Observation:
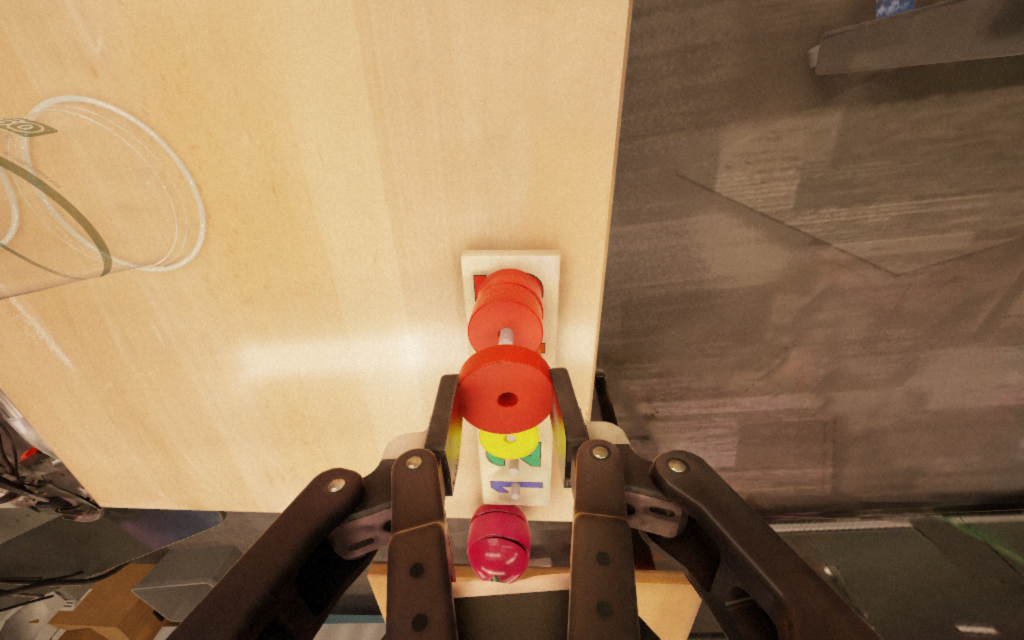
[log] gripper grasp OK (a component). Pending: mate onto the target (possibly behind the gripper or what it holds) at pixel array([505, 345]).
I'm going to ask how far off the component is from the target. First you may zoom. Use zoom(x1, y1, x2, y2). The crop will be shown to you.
zoom(420, 310, 570, 460)
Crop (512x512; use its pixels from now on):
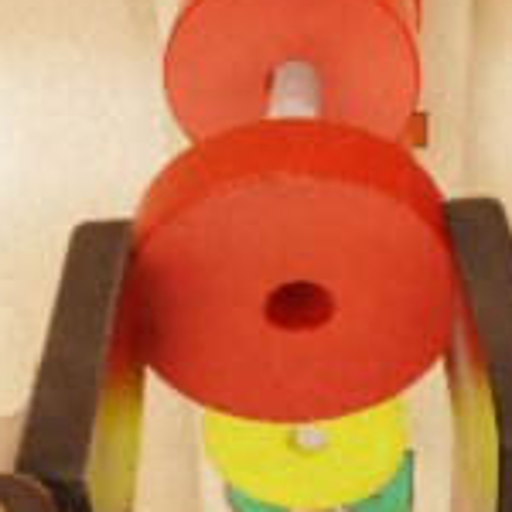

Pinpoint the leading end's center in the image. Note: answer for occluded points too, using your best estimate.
(291, 245)

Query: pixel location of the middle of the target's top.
(292, 121)

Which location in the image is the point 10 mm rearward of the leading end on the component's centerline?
(293, 307)

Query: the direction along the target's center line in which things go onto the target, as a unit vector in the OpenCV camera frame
[0.05, -0.48, 0.87]

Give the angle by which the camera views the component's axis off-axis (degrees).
41

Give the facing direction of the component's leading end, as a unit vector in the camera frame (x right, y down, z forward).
[-0.03, -0.53, 0.85]

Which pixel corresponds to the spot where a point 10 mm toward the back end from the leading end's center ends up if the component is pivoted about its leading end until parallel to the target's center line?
(285, 303)

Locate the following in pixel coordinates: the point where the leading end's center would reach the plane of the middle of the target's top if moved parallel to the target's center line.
(305, 105)

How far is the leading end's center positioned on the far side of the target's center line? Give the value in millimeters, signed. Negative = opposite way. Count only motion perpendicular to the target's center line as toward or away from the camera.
-2.7

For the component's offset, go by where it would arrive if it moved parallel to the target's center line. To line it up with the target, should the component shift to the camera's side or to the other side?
the other side

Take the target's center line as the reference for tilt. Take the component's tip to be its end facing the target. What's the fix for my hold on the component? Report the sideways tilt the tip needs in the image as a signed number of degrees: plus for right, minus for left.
5°

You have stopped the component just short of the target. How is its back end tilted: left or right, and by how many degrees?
Right, 5°
